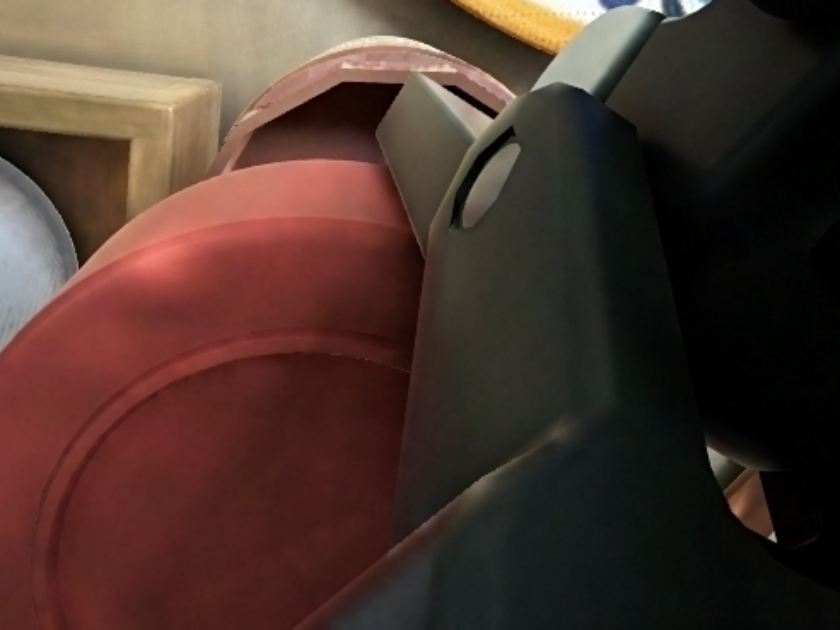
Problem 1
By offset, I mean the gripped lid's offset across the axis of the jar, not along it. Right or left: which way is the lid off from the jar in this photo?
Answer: It's off to the left.
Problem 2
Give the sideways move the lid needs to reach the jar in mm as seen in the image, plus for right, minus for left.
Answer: +6.1 mm
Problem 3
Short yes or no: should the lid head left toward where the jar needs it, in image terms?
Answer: No
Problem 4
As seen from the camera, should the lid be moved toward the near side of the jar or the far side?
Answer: near
